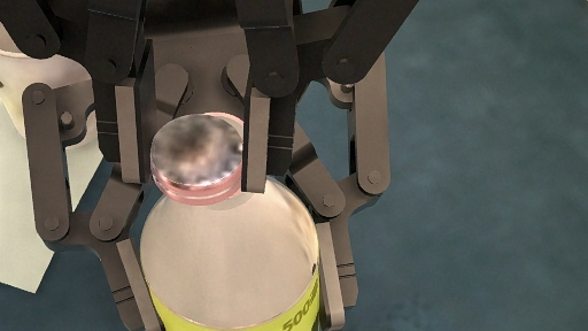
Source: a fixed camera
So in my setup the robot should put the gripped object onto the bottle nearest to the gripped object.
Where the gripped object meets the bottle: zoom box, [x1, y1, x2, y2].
[30, 40, 300, 310]
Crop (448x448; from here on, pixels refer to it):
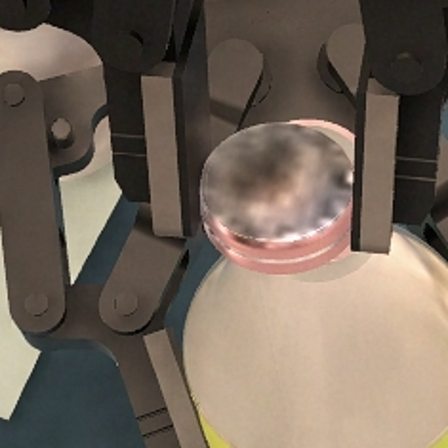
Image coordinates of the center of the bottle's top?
(307, 172)
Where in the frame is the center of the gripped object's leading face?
(281, 210)
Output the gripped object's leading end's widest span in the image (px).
160
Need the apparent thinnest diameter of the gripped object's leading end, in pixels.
127
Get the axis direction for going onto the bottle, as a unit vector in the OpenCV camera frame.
[-0.03, 0.55, 0.84]
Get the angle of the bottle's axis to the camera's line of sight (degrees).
34
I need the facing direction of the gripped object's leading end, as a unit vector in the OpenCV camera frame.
[-0.04, 0.60, 0.80]
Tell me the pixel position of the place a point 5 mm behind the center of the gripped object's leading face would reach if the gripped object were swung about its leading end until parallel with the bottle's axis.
(280, 194)
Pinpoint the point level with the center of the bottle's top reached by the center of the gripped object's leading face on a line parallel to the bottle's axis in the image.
(284, 241)
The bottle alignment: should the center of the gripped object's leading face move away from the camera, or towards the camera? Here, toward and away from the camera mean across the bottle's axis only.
away
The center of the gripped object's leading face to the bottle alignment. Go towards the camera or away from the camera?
away
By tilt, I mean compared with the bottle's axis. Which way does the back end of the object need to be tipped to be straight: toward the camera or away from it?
The back end needs to be tipped toward the camera.
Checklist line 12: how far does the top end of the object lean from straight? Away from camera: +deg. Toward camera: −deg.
4°
